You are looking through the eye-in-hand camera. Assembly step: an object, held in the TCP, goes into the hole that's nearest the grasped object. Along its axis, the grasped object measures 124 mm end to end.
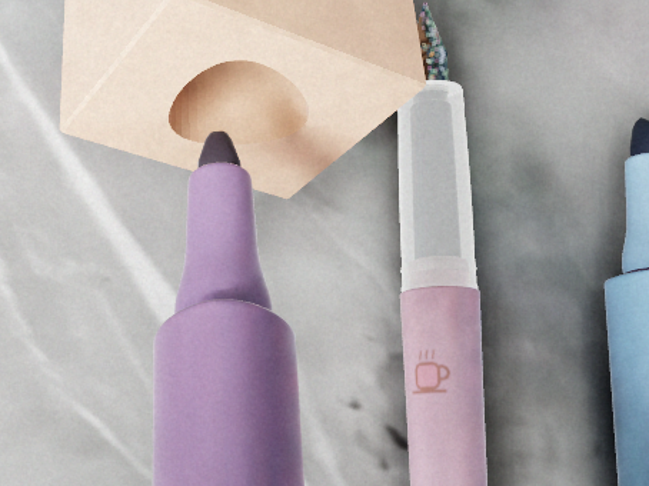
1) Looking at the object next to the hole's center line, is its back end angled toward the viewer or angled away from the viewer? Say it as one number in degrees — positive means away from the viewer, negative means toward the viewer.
0.4
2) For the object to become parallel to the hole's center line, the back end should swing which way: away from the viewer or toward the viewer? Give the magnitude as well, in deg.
0.4° toward
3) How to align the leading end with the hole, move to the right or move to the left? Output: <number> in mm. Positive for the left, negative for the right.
-2
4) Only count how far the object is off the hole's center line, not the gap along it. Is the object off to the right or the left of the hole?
It's off to the left.
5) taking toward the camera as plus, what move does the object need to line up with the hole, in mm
-4 mm
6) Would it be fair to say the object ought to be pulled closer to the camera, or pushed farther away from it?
pushed
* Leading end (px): (219, 129)
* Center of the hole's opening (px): (238, 108)
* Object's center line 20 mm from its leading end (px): (222, 278)
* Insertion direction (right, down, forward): [-0.04, -0.88, 0.48]
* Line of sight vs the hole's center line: 54.0°
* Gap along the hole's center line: 6 mm
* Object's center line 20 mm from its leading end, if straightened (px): (225, 278)
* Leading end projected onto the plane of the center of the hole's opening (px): (217, 90)
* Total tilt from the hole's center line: 0.9°
